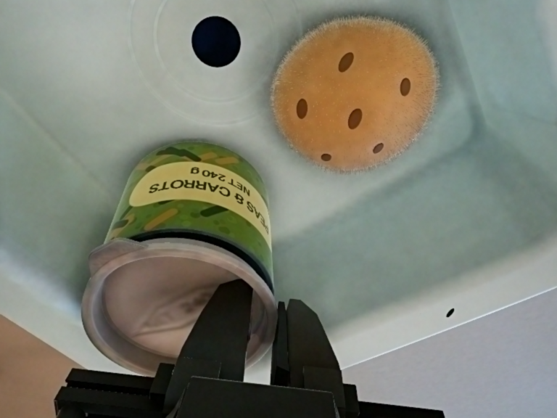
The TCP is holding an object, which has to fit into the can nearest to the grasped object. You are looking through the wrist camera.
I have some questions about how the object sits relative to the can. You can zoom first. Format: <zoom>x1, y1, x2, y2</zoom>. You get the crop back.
<zoom>50, 108, 360, 418</zoom>
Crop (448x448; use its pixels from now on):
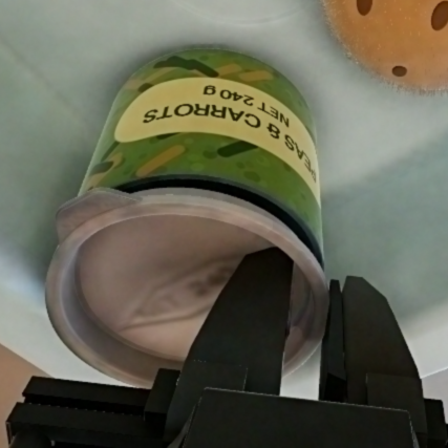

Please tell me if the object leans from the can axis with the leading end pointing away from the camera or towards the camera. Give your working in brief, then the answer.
Leading end at (194, 281)
10 mm back along its center line: (189, 314)
If it were straight, that would be at (189, 314)
The difference has a component of 0.8 px towards the camera
At about 2.82 px/mm, that's 0.8 / 2.82 = 0.3 mm
Its back end leans asin(0.3 / 10) = 2° that way, so its leading end points away from the camera
So: Away

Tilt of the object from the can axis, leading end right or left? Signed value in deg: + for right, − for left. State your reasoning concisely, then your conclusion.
Leading end at (194, 281)
10 mm back along its center line: (189, 314)
If it were straight, that would be at (189, 314)
The difference has a component of 1.0 px left
At about 4.46 px/mm, that's 1.0 / 4.46 = 0.2 mm
Its back end leans asin(0.2 / 10) = 1° that way, so its leading end points right
So: 1
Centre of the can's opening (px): (194, 273)
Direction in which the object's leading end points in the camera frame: [-0.04, -0.58, 0.82]
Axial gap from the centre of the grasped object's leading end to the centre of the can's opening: 2.5 mm
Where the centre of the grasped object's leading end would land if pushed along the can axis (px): (196, 273)
